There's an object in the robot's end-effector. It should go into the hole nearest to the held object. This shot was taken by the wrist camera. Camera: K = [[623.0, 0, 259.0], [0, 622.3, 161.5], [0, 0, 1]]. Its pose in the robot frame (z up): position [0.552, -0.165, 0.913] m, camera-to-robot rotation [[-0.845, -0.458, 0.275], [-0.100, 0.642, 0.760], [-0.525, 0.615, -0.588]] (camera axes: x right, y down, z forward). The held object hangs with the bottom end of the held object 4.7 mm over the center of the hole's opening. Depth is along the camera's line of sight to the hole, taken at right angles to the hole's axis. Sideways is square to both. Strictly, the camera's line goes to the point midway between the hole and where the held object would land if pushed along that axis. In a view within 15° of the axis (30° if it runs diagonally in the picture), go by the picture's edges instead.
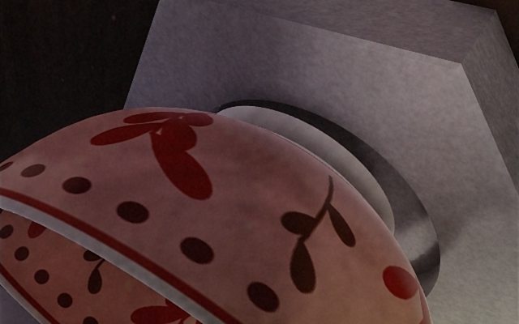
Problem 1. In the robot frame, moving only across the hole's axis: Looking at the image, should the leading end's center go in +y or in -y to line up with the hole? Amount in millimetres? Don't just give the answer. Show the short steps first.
Move right ≈ 6.5 mm, along [-0.97, 0.23, 0.00]
Move away from the camera ≈ 15.2 mm, along [0.23, 0.97, 0.00]
y: 6.5 × 0.23 + 15.2 × 0.97 = 16.2 mm
Answer: +y, 16.2 mm
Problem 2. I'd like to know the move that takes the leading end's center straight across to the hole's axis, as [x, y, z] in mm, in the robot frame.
[-2.8, 16.3, 0.0]
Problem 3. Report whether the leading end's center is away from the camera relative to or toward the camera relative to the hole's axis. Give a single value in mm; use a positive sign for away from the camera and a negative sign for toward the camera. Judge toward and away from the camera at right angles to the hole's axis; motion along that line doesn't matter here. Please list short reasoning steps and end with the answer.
Leading end at (294, 188), hole at (302, 217)
Gap along the axis ≈ 4.7 mm
Pushed straight in, it lands at (302, 176)
Its miss has a component of 32.9 px toward the camera
Scale that way ≈ 2.16 px/mm
Offset = 32.9 / 2.16 = 15.2 mm
Answer: -15.2
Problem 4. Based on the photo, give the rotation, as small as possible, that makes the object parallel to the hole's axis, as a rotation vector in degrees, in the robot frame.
[7, 1, 0]
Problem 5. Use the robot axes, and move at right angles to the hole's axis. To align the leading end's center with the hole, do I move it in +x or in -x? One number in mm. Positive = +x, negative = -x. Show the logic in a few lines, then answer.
Move right ≈ 6.5 mm, along [-0.97, 0.23, 0.00]
Move away from the camera ≈ 15.2 mm, along [0.23, 0.97, 0.00]
x: 6.5 × -0.97 + 15.2 × 0.23 = -2.8 mm
Answer: -2.8
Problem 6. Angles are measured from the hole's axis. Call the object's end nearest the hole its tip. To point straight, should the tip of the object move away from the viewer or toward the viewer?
away
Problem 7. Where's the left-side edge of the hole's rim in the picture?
(191, 134)
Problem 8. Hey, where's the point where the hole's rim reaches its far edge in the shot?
(260, 270)
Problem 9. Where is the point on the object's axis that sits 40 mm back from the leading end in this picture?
(206, 314)
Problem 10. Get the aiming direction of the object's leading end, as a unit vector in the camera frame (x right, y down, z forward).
[0.52, -0.69, 0.50]
